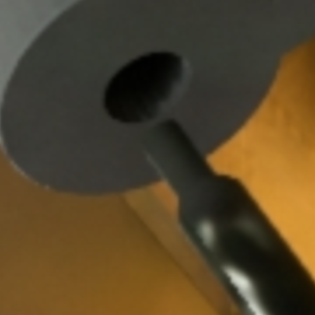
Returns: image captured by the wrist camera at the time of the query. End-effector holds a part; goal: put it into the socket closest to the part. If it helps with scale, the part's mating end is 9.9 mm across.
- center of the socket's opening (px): x=147, y=88
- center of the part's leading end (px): x=161, y=136
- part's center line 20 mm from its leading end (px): x=238, y=243
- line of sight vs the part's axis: 56°
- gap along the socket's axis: 8.2 mm
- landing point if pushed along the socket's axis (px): x=137, y=95

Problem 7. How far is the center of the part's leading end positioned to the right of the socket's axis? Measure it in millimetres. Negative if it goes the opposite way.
-1.7

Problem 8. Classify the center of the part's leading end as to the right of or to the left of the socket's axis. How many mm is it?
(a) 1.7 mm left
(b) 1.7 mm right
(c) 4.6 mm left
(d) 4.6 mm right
a

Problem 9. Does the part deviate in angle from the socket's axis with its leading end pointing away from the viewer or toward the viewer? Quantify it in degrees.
4° toward

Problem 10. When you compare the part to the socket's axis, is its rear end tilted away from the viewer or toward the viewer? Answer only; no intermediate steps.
away

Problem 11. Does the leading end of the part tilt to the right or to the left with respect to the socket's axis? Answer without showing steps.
left

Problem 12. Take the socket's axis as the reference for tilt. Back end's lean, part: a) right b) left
a
